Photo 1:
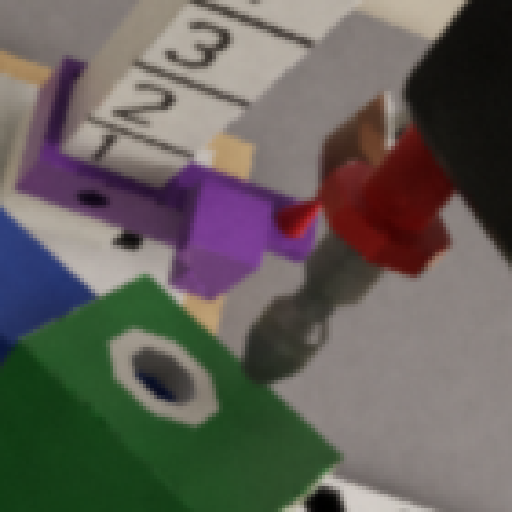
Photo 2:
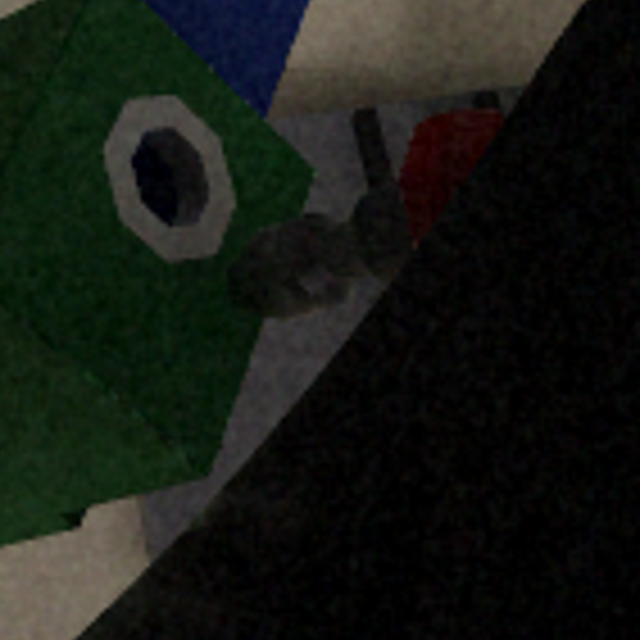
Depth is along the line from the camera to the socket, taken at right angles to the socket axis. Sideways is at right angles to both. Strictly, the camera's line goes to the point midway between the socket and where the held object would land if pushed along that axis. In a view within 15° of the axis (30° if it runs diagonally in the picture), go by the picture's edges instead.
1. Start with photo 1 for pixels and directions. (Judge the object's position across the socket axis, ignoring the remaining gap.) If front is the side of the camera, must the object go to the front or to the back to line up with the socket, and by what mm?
To the front, 5.3 mm.

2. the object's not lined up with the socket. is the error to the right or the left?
to the right

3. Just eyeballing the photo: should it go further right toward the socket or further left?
It should go further left.

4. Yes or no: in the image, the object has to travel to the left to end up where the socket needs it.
Yes
